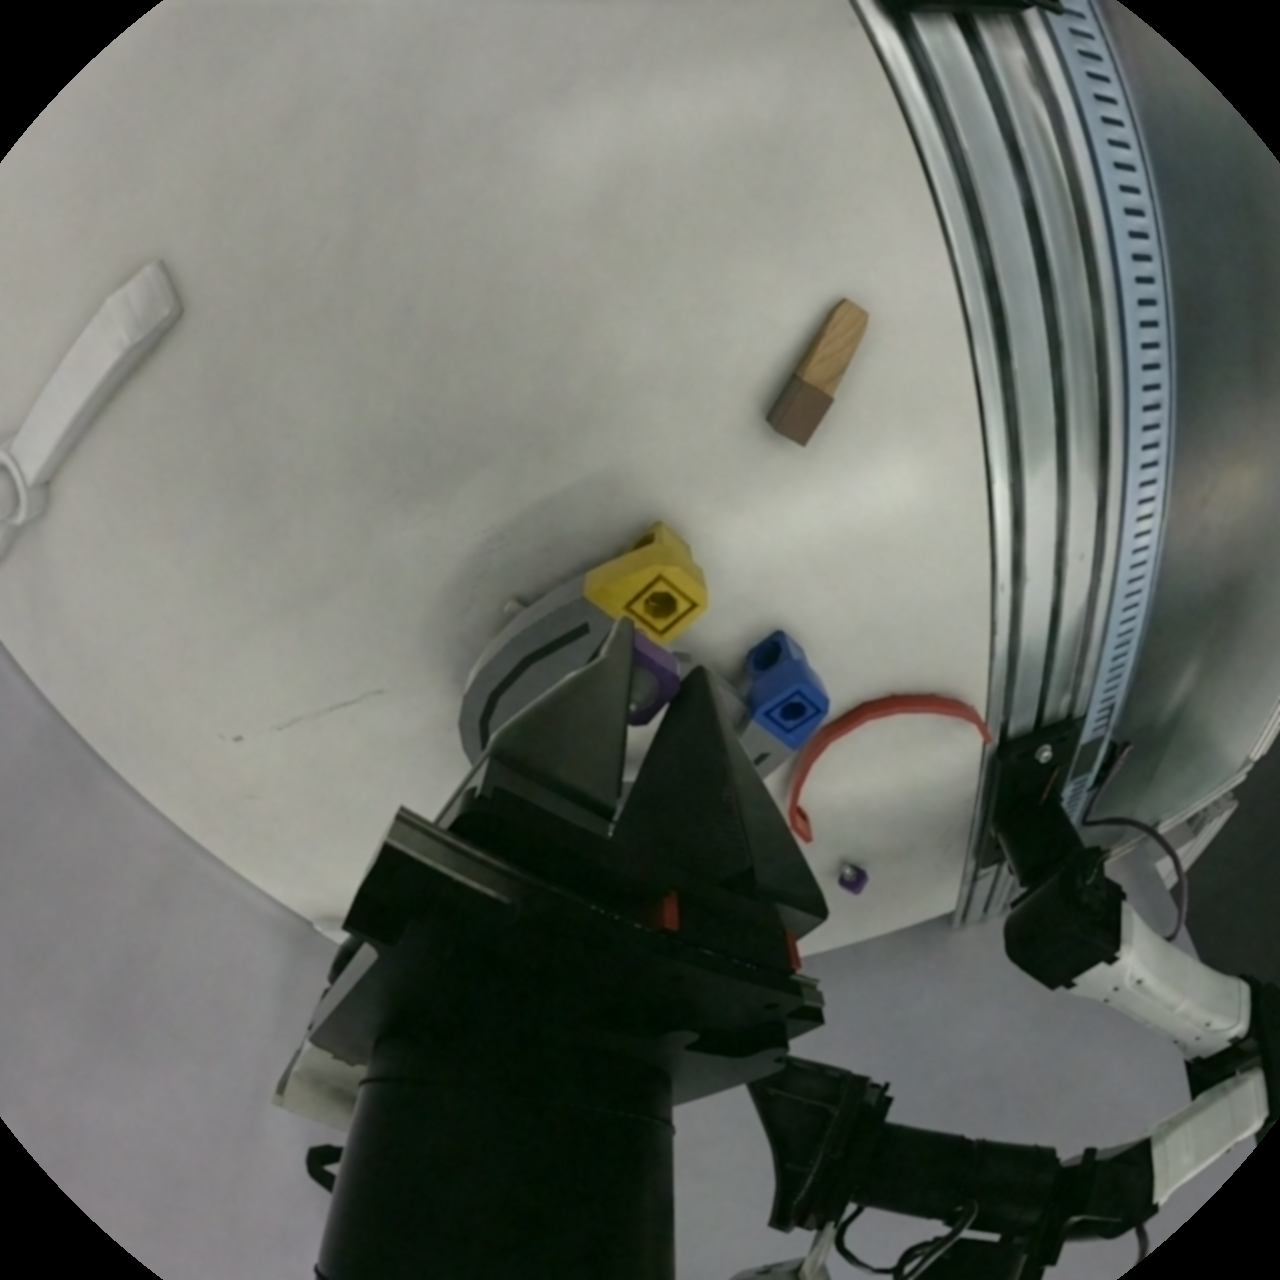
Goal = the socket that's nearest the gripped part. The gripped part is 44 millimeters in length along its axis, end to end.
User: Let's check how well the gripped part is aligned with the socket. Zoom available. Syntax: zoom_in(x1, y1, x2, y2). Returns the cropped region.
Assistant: zoom_in(570, 520, 750, 700)
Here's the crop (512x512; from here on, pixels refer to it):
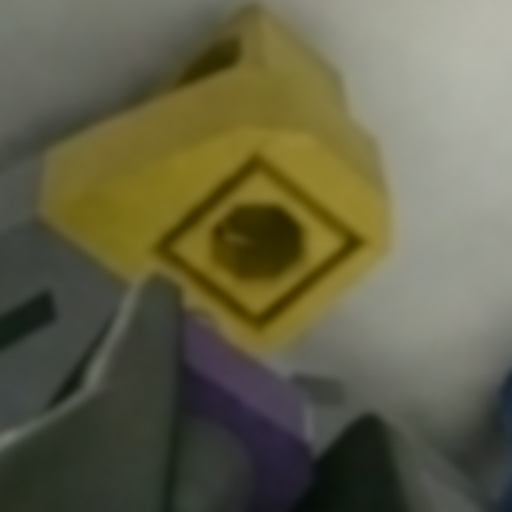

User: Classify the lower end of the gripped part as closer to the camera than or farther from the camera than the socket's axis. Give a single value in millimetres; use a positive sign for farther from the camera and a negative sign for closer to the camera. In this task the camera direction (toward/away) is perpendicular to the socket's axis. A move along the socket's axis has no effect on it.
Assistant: -4.2

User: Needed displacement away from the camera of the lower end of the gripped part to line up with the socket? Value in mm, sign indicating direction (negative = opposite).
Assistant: 4.2

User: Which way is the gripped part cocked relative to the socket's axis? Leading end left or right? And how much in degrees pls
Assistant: Right, 2 deg

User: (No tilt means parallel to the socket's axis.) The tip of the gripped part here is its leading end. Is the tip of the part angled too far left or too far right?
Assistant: Too far right

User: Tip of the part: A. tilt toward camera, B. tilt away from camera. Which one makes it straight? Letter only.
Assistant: A

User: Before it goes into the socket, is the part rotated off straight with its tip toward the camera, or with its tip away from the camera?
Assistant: It's rotated with its tip away from the camera.

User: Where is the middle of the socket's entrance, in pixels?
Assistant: (257, 246)

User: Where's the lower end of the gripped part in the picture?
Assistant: (190, 324)

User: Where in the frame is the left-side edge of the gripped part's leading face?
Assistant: (163, 325)

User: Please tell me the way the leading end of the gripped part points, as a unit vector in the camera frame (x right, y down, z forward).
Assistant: [0.03, -0.44, 0.90]

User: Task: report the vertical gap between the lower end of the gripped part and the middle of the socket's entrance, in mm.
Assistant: 21.2 mm

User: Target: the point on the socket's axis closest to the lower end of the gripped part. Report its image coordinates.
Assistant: (266, 349)

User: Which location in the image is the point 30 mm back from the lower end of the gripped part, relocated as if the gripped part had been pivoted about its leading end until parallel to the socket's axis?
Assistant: (195, 508)

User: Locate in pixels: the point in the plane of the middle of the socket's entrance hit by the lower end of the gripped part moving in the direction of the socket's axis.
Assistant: (188, 221)
